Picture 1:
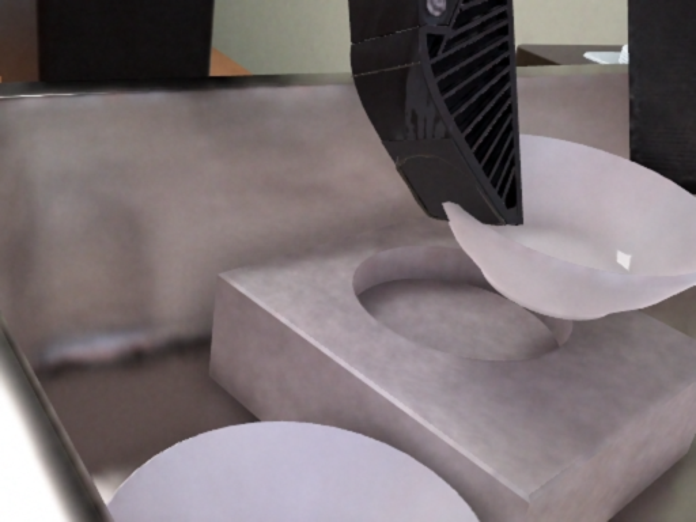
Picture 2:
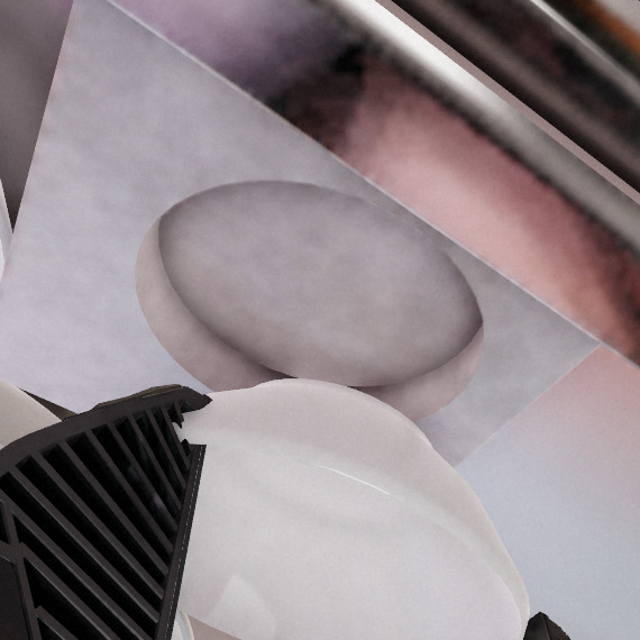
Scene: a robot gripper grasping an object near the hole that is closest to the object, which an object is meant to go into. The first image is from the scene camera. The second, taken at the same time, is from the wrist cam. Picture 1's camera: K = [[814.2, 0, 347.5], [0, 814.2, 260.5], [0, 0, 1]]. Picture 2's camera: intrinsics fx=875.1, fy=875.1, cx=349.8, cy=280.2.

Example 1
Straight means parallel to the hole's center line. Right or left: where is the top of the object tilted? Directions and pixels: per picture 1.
right

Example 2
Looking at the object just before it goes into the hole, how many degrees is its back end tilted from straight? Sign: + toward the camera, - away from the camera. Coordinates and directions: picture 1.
+4°

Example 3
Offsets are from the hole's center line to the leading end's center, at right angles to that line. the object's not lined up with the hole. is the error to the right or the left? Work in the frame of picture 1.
to the right

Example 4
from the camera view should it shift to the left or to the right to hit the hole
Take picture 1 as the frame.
to the left
